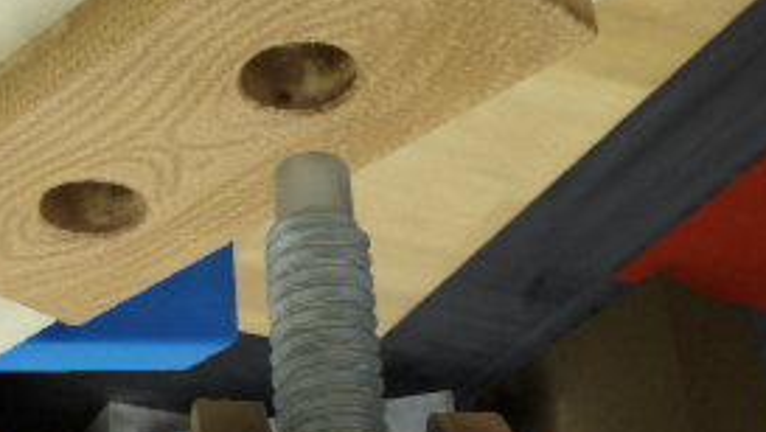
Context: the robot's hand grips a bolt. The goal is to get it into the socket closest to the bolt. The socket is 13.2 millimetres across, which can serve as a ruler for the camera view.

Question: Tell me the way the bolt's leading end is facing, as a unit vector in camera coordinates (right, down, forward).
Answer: [0.04, -0.83, 0.55]

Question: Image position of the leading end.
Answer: [310, 170]

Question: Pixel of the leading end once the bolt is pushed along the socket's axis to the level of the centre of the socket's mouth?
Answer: [303, 88]

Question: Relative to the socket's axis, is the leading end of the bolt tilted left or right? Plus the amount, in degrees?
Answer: 0°

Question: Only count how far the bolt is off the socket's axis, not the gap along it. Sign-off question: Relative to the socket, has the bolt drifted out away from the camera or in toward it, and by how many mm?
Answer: Out away from the camera, 1.8 mm

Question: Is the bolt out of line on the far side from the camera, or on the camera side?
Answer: On the far side from the camera, 1.8 mm.

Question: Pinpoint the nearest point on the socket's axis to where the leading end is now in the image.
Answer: [306, 161]

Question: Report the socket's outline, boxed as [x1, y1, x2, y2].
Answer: [240, 44, 358, 113]

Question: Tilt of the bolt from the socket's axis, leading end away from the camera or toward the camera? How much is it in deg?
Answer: 0°

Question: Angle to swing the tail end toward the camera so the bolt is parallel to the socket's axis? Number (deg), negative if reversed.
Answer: 0

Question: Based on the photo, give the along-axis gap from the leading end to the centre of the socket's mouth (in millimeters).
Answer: 11.2

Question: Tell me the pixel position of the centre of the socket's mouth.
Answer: [298, 79]

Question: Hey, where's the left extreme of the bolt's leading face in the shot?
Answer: [271, 173]

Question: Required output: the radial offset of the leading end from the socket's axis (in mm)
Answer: 1.9
